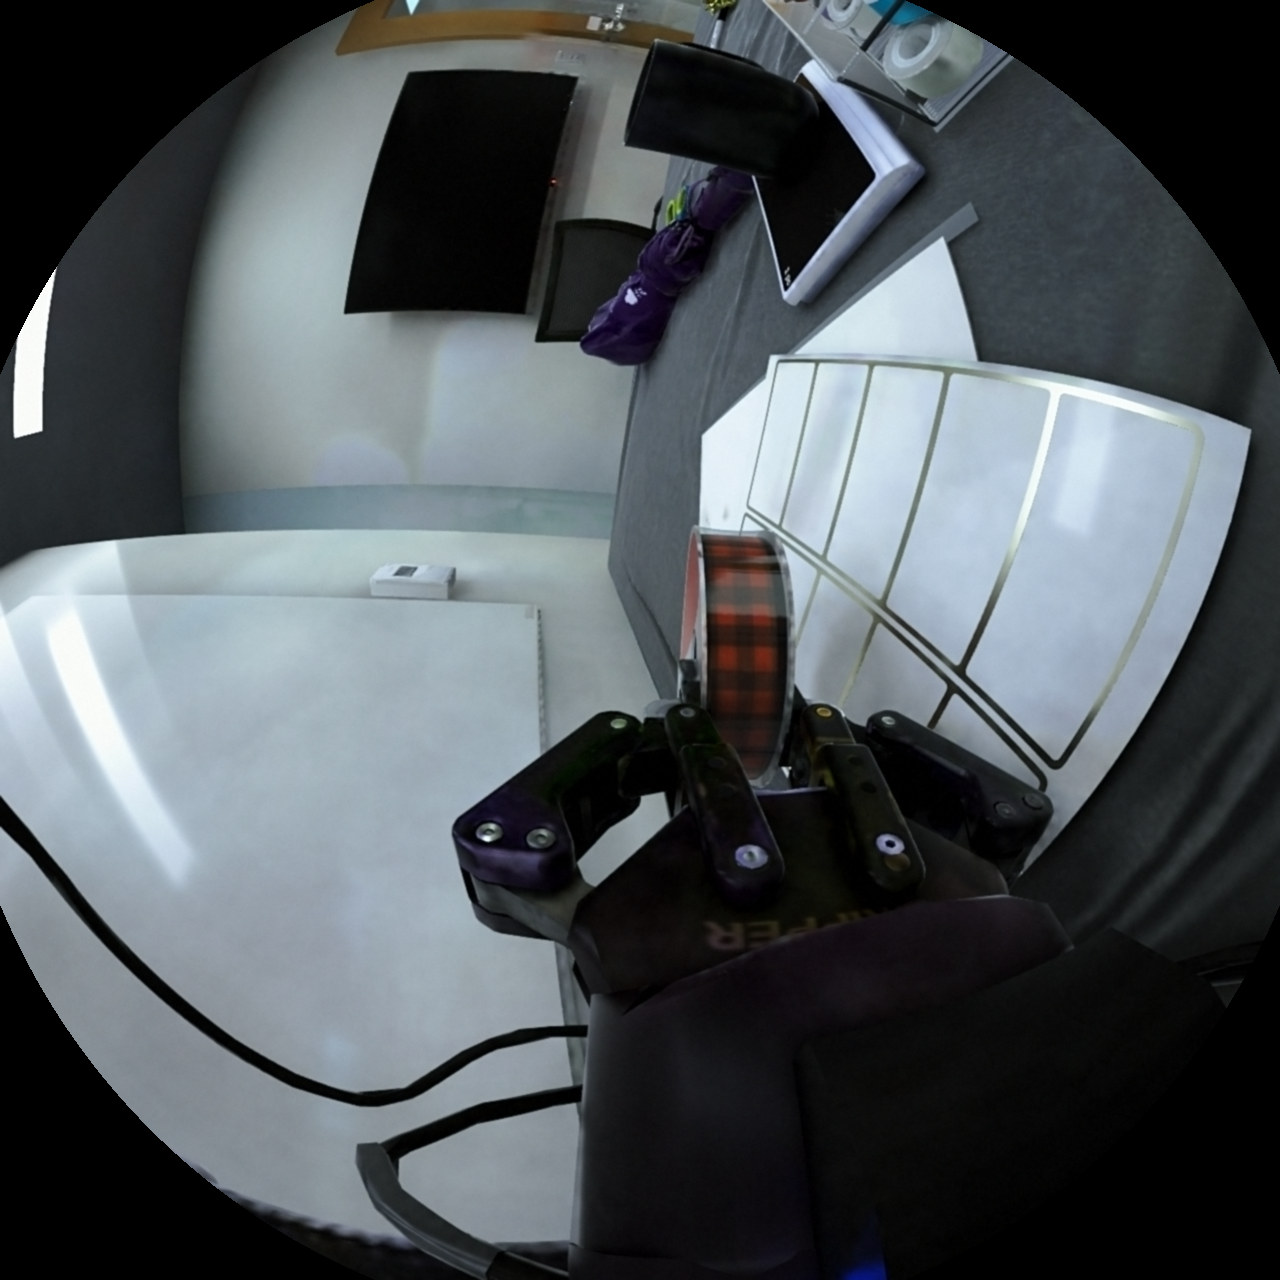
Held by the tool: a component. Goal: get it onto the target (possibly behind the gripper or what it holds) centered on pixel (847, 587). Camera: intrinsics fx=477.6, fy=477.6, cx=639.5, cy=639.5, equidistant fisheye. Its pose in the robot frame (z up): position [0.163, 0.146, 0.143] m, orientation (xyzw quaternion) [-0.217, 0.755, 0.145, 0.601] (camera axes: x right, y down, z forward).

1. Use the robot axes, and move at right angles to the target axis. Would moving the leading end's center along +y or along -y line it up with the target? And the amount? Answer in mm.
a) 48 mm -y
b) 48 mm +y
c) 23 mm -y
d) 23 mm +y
c
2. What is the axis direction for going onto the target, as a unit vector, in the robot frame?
[0.00, 0.00, -1.00]
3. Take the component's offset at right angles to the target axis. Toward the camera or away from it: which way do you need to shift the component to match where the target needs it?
Away
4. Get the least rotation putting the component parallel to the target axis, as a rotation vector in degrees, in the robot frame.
[8, -13, 0]
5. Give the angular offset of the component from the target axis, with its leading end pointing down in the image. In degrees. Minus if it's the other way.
-1
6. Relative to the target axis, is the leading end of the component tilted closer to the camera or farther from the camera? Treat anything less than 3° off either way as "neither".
Closer
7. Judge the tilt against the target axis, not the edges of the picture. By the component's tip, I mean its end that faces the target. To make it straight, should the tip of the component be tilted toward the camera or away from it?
The tip should be tilted 15° away from the camera.
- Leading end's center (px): [760, 658]
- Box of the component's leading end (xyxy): [736, 529, 799, 787]
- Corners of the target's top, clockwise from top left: [768, 354], [1251, 428], [896, 989], [705, 638]
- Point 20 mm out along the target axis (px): [811, 582]
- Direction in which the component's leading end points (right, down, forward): [1.00, 0.03, -0.02]
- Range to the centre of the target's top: 22.5 cm
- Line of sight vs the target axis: 52°
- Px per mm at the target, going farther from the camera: 1.3
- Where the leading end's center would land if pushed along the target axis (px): [860, 661]
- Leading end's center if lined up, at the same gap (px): [750, 575]
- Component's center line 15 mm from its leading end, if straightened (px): [725, 657]
